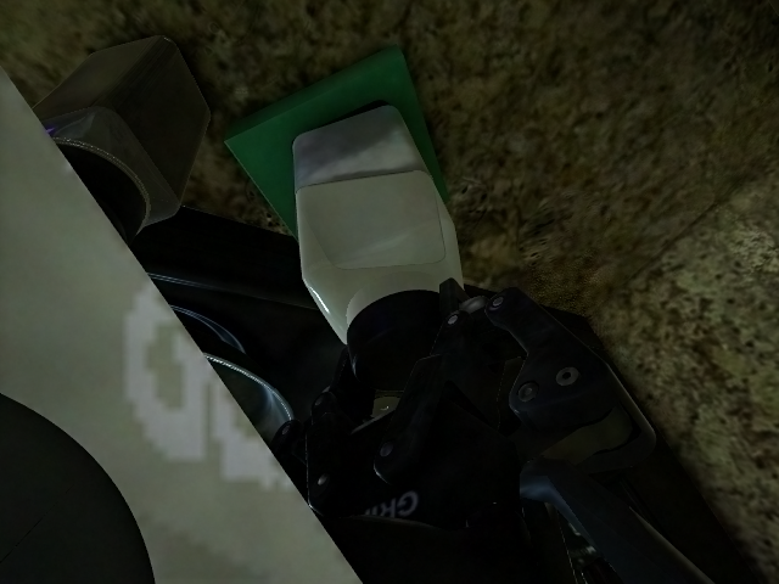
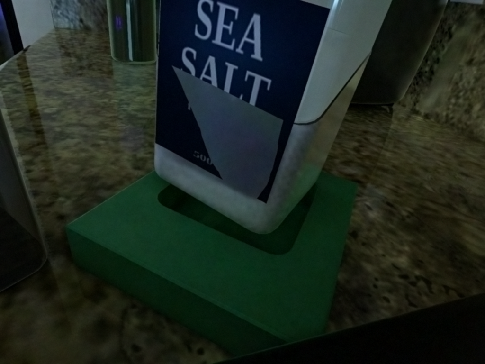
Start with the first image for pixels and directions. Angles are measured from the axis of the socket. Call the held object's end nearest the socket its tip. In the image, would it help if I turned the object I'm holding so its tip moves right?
Yes
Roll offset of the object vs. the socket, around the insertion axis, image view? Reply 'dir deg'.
cw 7
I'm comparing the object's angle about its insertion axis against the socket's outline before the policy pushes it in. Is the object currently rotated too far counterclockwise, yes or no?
No.
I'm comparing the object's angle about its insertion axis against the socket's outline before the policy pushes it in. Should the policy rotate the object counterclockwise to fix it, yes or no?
Yes.
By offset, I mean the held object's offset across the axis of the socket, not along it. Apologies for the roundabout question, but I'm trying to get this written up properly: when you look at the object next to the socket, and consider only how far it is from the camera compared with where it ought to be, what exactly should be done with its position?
Move it farther from the camera
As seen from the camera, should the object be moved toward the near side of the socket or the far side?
far
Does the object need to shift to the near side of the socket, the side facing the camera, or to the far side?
far
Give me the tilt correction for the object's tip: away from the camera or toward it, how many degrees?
Away from the camera, 3°
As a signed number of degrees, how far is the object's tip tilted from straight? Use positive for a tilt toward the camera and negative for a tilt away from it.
+3°
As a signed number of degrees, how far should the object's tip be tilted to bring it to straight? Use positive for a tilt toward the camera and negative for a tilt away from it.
-3°
